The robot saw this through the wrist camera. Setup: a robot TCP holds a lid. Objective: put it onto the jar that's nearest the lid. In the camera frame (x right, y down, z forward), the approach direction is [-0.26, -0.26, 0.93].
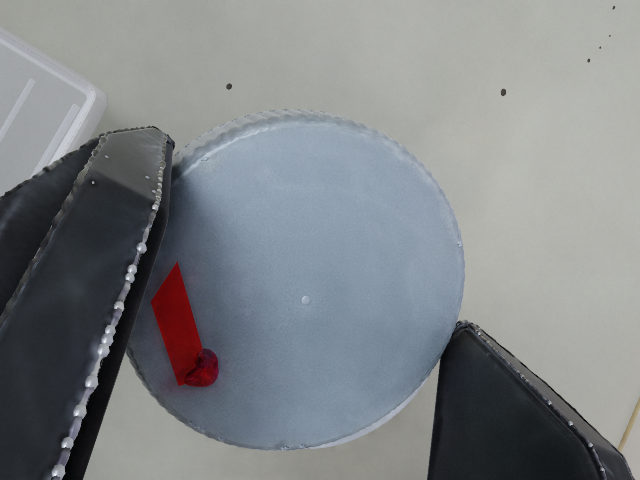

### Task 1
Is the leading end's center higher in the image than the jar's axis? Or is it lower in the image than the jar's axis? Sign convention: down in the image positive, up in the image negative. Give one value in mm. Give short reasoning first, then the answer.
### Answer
Leading end at (291, 277), jar at (330, 337)
Gap along the axis ≈ 4.4 mm
Pushed straight on, it lands at (285, 269)
Its miss has a component of 72.6 px up in the image
Scale that way ≈ 5.68 px/mm
Offset = 72.6 / 5.68 = 12.8 mm
=> -12.8
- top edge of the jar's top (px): (331, 209)
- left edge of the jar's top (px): (197, 352)
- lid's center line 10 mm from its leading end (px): (307, 301)
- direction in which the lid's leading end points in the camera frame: [-0.26, -0.27, 0.93]
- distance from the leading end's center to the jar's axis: 14.9 mm
